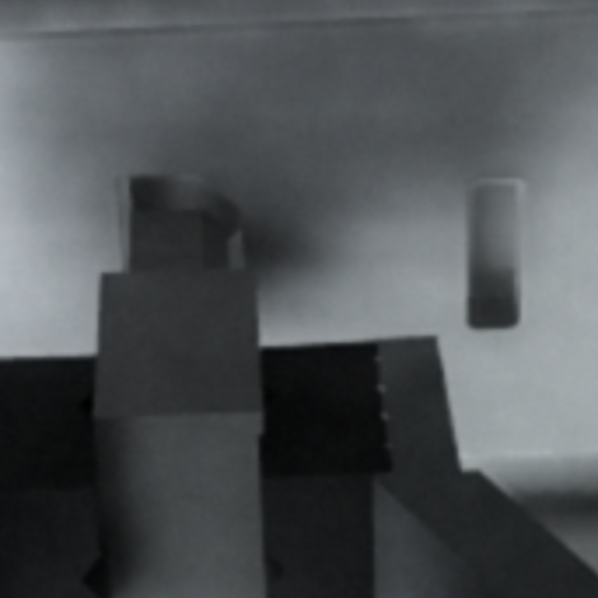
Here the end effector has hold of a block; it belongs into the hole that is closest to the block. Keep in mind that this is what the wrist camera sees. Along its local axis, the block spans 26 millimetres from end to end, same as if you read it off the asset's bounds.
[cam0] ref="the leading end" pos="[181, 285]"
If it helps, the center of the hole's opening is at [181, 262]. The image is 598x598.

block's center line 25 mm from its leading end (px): [182, 508]
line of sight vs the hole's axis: 41°
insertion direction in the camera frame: [-0.02, -0.50, 0.87]
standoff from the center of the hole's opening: 1 mm
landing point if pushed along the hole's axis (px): [182, 276]
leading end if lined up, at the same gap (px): [181, 271]
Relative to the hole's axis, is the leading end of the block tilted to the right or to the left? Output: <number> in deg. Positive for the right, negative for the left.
-1
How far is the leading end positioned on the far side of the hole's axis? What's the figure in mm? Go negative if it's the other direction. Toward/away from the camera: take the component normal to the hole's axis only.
2
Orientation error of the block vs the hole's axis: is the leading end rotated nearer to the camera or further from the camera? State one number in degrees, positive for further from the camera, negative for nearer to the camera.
0
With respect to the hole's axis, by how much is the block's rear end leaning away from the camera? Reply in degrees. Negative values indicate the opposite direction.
0
